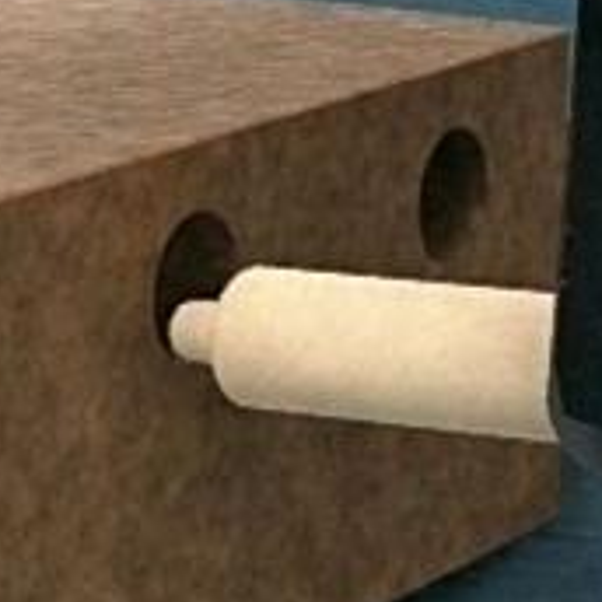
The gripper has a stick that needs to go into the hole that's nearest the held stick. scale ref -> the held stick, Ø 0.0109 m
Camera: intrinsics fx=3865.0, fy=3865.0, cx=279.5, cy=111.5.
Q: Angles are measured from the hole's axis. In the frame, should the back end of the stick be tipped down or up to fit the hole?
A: down
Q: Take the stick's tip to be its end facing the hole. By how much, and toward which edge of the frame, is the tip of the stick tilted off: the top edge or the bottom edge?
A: 3° toward the bottom edge
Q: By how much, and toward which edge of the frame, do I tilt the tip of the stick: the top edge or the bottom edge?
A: 3° toward the top edge
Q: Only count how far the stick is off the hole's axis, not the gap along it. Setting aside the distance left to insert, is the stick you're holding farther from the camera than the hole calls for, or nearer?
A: Nearer
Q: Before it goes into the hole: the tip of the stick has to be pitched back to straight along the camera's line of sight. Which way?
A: Toward the lens
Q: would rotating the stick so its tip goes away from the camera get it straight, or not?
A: no
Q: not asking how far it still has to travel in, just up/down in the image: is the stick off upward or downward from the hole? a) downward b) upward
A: a
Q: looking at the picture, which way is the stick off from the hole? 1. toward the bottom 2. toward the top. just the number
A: 1
